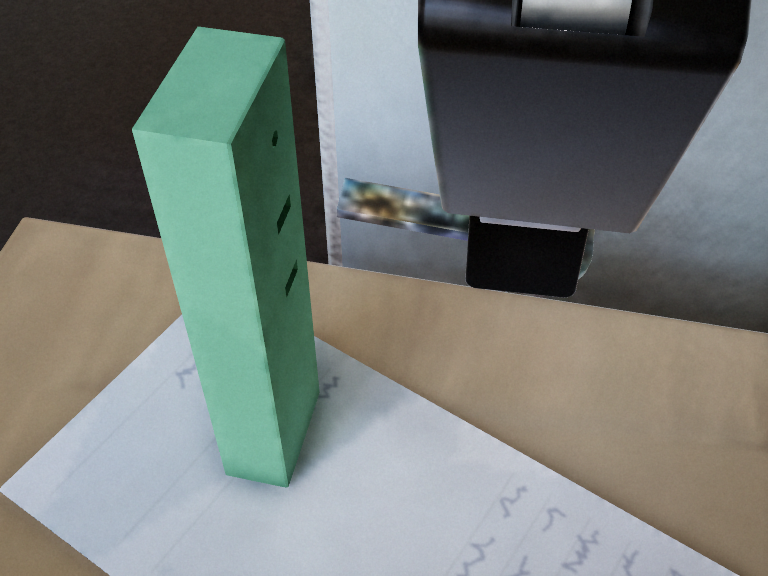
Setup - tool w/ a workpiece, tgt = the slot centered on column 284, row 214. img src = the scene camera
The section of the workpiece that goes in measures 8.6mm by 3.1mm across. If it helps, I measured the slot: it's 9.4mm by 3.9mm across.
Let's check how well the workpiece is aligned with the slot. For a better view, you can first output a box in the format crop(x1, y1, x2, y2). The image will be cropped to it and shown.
crop(240, 70, 530, 360)
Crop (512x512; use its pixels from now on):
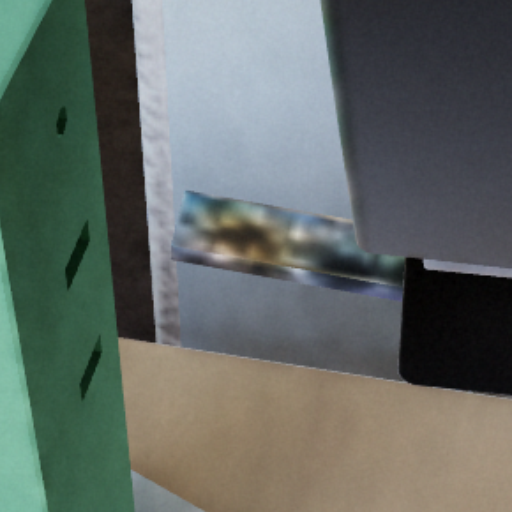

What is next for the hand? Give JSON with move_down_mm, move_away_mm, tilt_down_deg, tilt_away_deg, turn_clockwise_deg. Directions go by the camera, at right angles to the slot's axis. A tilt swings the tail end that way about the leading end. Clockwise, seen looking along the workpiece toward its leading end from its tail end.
{"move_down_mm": 5.5, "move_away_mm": 6.5, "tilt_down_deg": -1, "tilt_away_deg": -6, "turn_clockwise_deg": 10}

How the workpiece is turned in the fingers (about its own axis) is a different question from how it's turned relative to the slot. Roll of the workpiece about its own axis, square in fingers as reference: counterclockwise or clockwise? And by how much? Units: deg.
9° counterclockwise
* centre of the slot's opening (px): x=77, y=254
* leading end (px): x=177, y=224
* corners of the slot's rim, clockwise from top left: x=87, y=218, x=89, y=240, x=67, y=292, x=64, y=269
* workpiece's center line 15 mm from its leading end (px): x=301, y=247
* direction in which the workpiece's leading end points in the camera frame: [-0.98, -0.18, 0.03]
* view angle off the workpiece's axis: 84°
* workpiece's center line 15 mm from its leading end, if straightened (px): x=300, y=244
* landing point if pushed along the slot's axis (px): x=70, y=207
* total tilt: 6°
